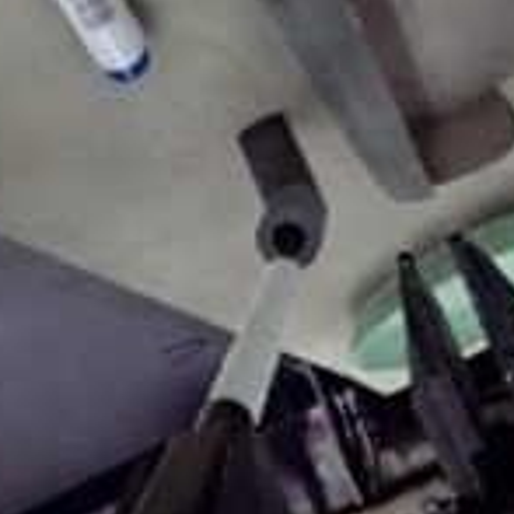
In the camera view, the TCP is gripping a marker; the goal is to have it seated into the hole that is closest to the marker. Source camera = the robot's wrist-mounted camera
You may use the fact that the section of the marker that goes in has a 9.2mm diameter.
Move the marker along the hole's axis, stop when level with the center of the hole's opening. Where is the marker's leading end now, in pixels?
(295, 242)
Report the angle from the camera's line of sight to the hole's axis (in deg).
16
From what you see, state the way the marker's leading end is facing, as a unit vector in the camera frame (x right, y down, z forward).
[0.21, -0.14, 0.97]
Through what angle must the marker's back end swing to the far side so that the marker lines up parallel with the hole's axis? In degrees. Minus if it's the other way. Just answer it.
-5
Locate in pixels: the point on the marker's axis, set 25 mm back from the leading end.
(271, 308)
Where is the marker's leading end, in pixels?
(287, 267)
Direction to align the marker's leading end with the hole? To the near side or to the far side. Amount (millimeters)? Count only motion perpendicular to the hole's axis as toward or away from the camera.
0.3 mm to the near side
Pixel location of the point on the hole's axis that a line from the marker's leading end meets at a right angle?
(279, 263)
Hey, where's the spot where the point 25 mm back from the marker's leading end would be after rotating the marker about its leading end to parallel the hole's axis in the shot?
(275, 300)
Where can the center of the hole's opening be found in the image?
(288, 238)
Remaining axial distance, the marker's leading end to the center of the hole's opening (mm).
Unclear at this size: about 8 to 32 mm. A closer look would settle it.
